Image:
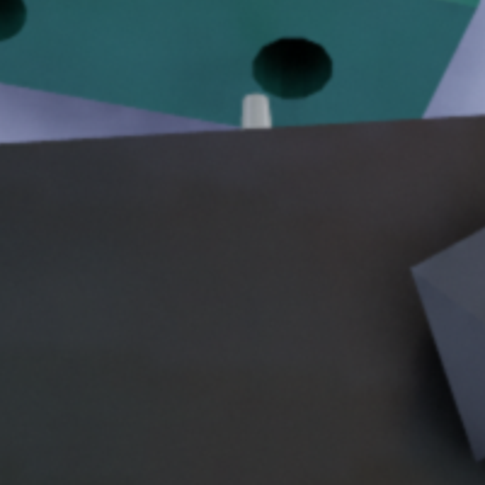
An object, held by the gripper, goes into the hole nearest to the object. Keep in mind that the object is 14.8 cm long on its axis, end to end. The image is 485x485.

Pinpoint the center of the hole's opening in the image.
[292, 69]
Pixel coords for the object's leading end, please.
[255, 100]
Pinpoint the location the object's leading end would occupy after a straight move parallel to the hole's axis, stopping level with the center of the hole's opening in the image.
[255, 69]
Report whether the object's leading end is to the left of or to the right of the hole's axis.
left
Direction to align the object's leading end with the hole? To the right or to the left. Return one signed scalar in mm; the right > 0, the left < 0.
+3.0
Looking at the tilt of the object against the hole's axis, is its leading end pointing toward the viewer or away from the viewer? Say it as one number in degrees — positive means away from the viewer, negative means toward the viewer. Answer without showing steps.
-13
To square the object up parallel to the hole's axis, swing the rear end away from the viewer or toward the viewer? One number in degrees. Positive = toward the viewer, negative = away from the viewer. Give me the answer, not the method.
+13
